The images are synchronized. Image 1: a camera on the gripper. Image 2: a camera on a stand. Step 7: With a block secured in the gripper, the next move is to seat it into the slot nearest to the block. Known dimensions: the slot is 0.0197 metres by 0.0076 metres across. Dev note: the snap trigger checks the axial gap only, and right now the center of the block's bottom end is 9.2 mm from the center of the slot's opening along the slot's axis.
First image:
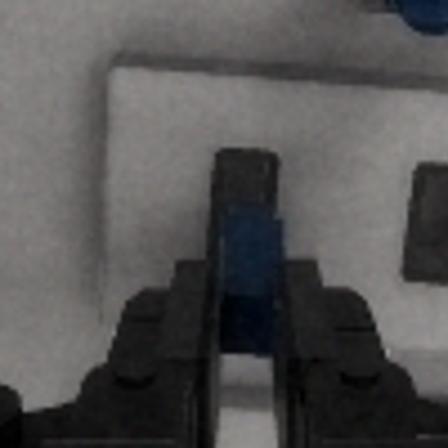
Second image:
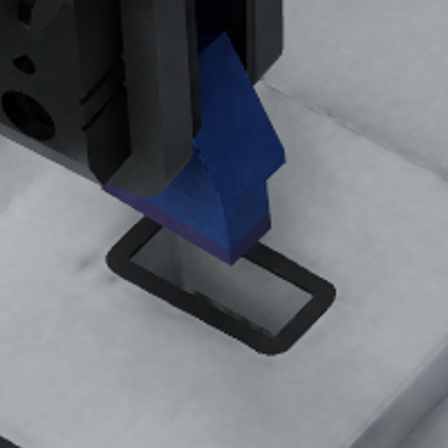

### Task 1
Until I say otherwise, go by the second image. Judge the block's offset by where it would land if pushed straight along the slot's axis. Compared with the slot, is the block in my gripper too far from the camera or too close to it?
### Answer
It's too far from the camera.
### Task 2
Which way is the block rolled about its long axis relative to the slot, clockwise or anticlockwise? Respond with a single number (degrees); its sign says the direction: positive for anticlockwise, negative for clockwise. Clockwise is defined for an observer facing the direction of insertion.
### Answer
-2
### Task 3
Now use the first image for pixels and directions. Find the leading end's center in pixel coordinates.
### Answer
(245, 250)
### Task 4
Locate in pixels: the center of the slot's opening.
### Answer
(242, 212)
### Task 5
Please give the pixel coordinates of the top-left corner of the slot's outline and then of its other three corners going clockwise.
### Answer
(225, 159), (268, 162), (259, 263), (217, 261)
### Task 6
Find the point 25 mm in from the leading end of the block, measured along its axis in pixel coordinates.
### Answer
(249, 319)
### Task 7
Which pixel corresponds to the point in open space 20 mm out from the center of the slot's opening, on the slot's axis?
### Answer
(243, 259)
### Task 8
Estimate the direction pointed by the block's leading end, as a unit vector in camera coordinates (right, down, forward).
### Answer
[-0.05, -0.30, 0.95]
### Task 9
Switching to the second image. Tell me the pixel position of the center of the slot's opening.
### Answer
(220, 276)
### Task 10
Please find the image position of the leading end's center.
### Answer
(186, 209)
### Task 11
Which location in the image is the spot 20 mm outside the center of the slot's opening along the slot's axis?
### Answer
(205, 149)
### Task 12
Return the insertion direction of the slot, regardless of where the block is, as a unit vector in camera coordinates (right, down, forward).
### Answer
[0.08, 0.66, 0.75]
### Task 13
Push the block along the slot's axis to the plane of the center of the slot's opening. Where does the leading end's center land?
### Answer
(193, 266)
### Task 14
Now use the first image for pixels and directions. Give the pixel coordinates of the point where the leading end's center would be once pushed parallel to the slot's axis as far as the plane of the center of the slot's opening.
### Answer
(244, 229)
